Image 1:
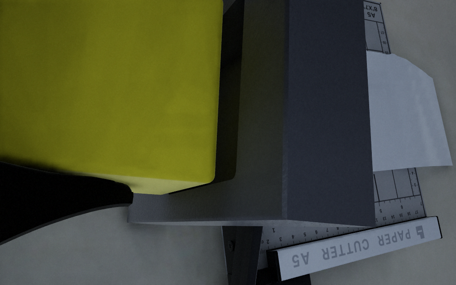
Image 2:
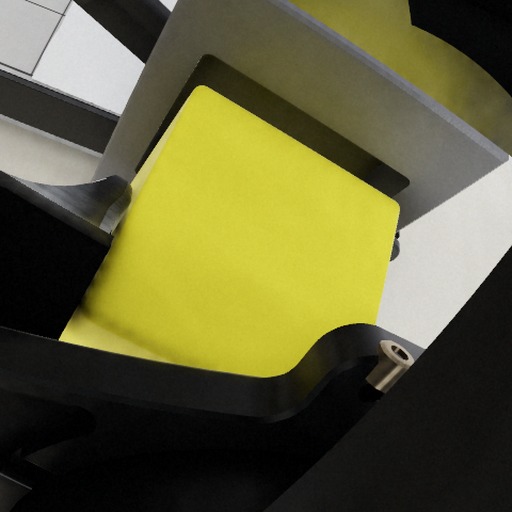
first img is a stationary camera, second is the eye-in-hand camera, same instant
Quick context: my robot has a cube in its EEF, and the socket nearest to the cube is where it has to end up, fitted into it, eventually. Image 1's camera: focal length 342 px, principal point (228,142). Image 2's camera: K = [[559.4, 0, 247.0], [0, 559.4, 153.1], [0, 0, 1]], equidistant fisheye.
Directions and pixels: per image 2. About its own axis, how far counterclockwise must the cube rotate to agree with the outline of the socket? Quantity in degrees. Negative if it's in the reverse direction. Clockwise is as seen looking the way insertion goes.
1
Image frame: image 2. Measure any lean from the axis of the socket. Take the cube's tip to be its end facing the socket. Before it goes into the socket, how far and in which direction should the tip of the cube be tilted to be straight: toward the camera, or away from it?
3° away from the camera
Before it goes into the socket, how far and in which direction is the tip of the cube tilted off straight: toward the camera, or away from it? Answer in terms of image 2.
3° toward the camera
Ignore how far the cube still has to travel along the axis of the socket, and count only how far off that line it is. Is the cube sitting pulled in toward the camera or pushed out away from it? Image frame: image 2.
Pushed out away from the camera, 4 mm.
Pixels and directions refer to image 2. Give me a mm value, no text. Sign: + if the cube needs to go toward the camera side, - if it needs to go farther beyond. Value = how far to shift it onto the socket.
4
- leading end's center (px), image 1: (190,111)
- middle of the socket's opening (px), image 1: (200,107)
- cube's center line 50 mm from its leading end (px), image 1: (43,85)
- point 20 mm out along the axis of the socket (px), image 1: (148,95)
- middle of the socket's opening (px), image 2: (257,177)
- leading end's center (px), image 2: (253,191)
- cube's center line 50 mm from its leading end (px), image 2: (190,353)
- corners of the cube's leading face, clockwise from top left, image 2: (201,78), (403,202), (288,267), (132,182)
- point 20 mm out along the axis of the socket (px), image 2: (234,233)
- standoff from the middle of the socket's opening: 3 mm
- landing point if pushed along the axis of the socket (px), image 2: (256,184)
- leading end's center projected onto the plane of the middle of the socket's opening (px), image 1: (197,112)
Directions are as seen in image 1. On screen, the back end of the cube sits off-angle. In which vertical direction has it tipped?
Down
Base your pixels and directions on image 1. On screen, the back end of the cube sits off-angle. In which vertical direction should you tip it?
Up
